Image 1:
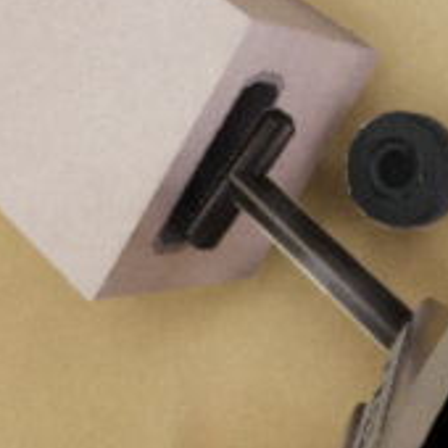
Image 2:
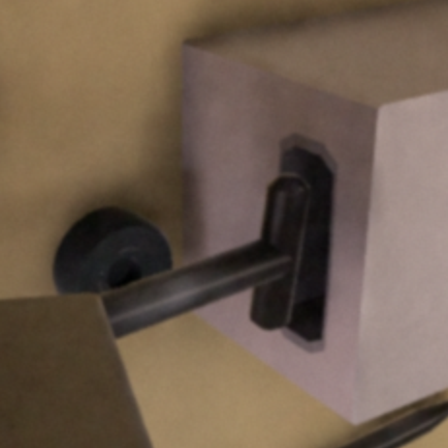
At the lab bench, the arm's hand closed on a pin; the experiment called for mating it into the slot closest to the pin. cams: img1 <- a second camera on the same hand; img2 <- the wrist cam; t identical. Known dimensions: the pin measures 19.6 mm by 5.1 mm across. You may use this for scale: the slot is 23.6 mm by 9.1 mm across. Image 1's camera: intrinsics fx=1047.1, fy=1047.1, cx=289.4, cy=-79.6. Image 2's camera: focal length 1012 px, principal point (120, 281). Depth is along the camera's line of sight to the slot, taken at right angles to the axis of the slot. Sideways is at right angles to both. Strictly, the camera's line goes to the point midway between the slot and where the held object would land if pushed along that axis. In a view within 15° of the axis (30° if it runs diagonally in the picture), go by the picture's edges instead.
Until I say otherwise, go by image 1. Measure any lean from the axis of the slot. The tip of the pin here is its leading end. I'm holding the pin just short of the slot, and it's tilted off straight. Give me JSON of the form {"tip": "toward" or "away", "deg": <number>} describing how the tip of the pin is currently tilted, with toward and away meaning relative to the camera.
{"tip": "away", "deg": 6.1}
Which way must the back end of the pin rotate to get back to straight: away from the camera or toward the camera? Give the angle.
Away from the camera, 6.1°
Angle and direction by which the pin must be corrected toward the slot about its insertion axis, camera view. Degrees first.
6.2° counterclockwise
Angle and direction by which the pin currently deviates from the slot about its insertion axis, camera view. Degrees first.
6.2° clockwise
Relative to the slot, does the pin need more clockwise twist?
No.
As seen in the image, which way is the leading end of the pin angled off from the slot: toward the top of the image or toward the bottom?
top
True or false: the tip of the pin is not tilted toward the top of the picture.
False
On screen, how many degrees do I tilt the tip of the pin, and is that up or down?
3.2°, down
